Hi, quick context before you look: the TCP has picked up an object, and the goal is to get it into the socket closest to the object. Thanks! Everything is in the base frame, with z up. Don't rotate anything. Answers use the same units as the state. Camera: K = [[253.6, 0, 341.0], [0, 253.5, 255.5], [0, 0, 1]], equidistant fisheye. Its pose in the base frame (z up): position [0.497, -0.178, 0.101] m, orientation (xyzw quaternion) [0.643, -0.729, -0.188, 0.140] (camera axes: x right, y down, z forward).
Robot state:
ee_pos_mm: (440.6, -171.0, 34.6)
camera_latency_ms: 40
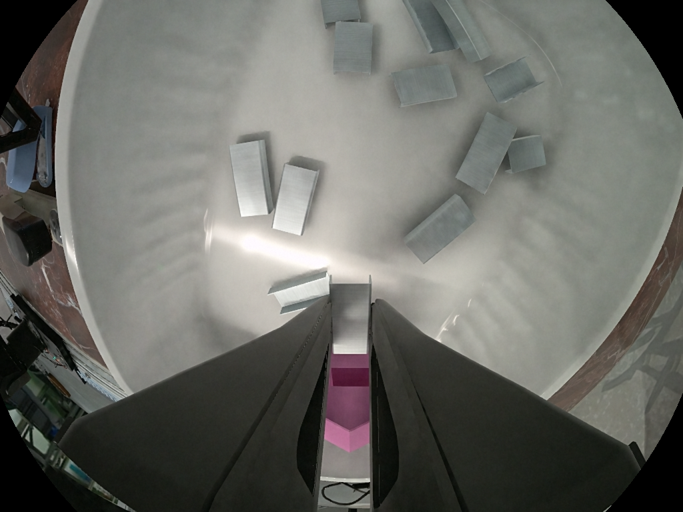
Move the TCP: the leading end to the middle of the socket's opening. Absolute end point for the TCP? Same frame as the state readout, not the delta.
(425.3, -169.4, 36.8)

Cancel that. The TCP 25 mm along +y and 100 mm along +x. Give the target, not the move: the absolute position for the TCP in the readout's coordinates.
(540.6, -146.0, 34.6)
